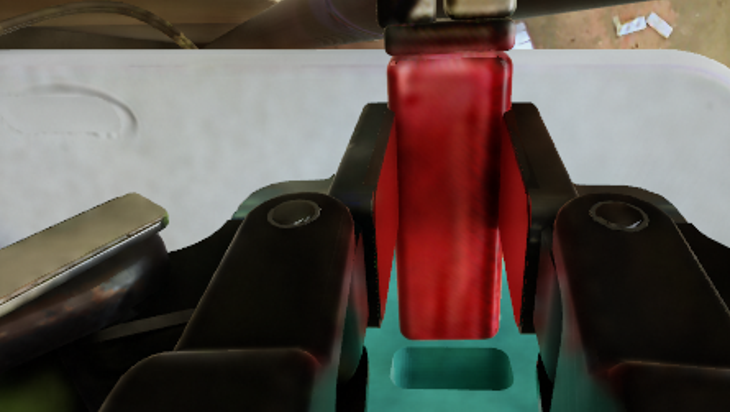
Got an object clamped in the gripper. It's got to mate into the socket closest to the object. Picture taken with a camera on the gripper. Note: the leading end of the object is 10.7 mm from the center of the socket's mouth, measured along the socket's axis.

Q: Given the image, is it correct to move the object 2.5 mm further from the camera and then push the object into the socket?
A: No. Swing the object's tail end 9° further from the camera, pivoting on its leading end. Turn it 2° clockwise, as seen from its tail end. Then make that move, and slide it straight in.
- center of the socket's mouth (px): x=450, y=367
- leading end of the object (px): x=448, y=330
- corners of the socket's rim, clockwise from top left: x=395, y=346, x=507, y=347, x=516, y=390, x=386, y=388
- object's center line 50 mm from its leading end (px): x=441, y=109
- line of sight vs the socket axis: 56°
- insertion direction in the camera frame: [0.05, 0.98, 0.21]
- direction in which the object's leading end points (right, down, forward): [0.05, 0.93, 0.36]
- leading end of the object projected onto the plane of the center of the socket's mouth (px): x=449, y=373
